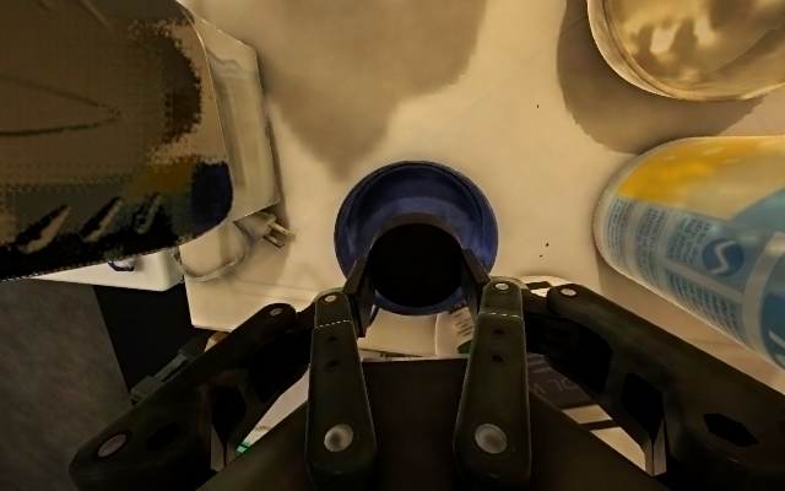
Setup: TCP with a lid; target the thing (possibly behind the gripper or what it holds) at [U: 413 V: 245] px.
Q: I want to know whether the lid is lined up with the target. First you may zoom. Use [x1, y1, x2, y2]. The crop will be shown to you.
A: [220, 0, 570, 350]
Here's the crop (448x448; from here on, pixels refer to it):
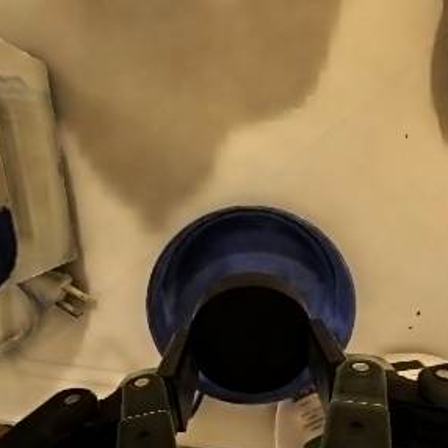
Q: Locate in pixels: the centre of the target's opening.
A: [248, 314]
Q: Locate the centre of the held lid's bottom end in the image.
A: [250, 326]
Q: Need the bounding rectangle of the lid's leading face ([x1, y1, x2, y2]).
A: [193, 271, 309, 373]
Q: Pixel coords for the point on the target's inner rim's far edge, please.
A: [247, 402]
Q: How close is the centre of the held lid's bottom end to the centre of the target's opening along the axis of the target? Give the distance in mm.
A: 30.0 mm
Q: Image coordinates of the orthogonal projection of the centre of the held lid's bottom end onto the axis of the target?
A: [247, 338]
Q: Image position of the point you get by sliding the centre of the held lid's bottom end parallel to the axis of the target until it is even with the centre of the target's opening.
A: [250, 304]
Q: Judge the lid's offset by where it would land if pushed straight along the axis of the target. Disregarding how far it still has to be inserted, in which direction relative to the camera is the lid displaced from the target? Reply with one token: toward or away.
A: toward
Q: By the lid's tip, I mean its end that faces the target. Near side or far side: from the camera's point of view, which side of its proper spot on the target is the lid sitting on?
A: Near side
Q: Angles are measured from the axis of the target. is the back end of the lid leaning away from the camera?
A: yes
